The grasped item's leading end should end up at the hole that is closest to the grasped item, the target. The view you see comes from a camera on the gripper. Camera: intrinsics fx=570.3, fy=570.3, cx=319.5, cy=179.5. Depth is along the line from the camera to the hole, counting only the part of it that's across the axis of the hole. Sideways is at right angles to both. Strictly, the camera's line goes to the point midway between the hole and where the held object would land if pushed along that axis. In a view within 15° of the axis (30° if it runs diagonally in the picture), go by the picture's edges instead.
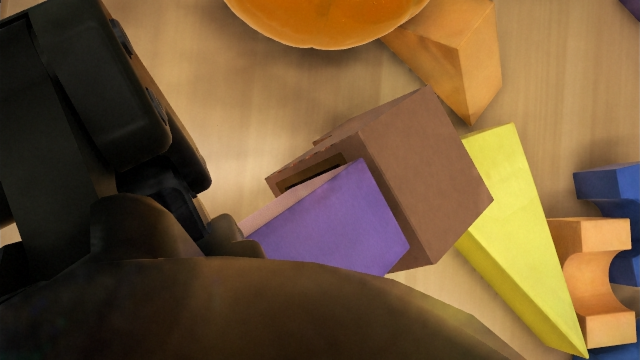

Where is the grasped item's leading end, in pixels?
[348, 216]
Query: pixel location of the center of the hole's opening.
[332, 214]
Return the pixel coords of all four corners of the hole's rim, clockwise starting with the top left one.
[284, 188], [339, 162], [386, 244], [326, 259]
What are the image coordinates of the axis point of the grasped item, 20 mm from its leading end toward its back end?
[318, 241]
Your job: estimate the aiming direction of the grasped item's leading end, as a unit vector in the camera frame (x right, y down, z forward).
[0.55, -0.38, 0.74]
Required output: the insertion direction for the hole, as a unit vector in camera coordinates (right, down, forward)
[0.62, -0.44, 0.65]
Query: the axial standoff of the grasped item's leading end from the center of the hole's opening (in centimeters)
1.48
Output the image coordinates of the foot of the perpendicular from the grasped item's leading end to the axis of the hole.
[310, 232]
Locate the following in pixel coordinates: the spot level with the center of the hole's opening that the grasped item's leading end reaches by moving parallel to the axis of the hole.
[370, 197]
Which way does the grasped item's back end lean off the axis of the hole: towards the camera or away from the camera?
towards
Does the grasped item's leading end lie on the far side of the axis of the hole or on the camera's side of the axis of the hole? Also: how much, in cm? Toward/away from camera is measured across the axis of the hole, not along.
2.46 cm to the camera's side
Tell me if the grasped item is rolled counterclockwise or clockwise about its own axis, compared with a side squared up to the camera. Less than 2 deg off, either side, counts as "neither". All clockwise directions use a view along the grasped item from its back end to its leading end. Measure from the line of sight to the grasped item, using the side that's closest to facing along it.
clockwise
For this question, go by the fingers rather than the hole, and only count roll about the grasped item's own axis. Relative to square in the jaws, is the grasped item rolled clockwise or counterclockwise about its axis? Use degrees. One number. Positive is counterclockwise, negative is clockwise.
2.3
